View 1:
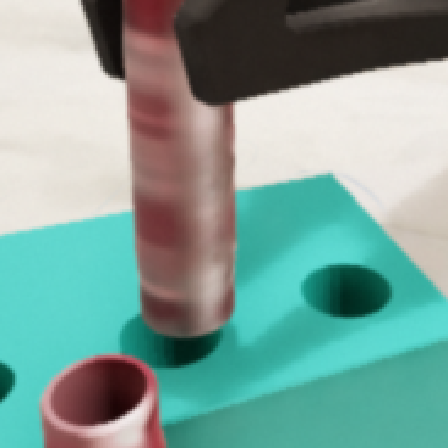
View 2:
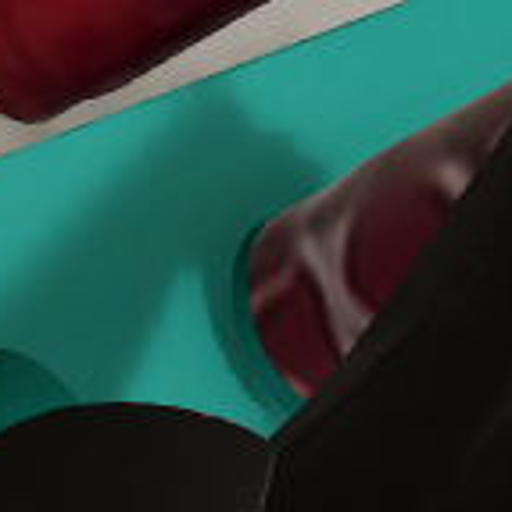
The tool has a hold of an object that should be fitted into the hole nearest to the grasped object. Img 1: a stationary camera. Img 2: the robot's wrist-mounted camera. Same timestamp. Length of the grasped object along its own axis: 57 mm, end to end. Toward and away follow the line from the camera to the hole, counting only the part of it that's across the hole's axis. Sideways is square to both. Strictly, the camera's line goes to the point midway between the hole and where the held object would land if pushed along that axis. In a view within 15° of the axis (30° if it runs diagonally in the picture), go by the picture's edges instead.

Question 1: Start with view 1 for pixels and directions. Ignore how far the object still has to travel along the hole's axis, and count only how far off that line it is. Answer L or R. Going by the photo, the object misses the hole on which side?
R
